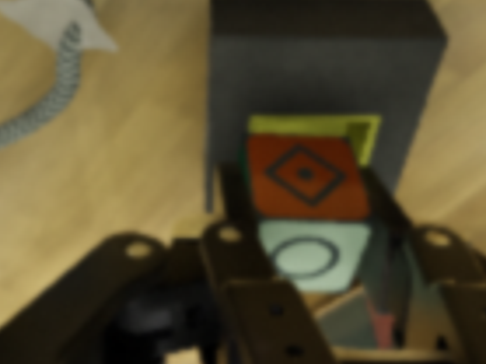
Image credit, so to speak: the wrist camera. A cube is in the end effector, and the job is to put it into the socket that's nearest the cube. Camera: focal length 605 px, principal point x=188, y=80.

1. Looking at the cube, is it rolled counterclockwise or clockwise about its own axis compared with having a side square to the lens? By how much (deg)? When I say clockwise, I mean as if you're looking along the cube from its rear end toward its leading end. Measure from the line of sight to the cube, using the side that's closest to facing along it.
18° clockwise
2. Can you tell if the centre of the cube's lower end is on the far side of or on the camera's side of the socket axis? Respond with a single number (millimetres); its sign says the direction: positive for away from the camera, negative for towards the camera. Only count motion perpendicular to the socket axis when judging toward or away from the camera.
-5.9
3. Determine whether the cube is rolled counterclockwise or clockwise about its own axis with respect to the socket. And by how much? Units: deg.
4° clockwise
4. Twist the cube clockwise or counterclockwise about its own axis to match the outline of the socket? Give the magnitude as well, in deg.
4° counterclockwise
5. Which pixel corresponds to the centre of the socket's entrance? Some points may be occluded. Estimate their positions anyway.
x=307, y=160
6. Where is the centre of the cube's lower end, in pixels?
x=286, y=171
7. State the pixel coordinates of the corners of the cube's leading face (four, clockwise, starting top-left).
x=242, y=131, x=349, y=136, x=325, y=206, x=229, y=202
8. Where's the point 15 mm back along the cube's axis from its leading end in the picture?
x=294, y=212
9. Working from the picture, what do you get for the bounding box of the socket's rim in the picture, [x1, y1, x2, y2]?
[249, 121, 371, 195]
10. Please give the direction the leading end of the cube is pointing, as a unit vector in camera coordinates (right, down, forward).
[-0.02, -0.62, 0.78]
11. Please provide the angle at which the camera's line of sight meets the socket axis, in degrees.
48
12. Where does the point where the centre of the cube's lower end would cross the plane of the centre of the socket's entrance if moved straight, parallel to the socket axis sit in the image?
x=283, y=150
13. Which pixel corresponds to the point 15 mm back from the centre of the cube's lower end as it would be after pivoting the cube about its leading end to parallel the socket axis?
x=293, y=213
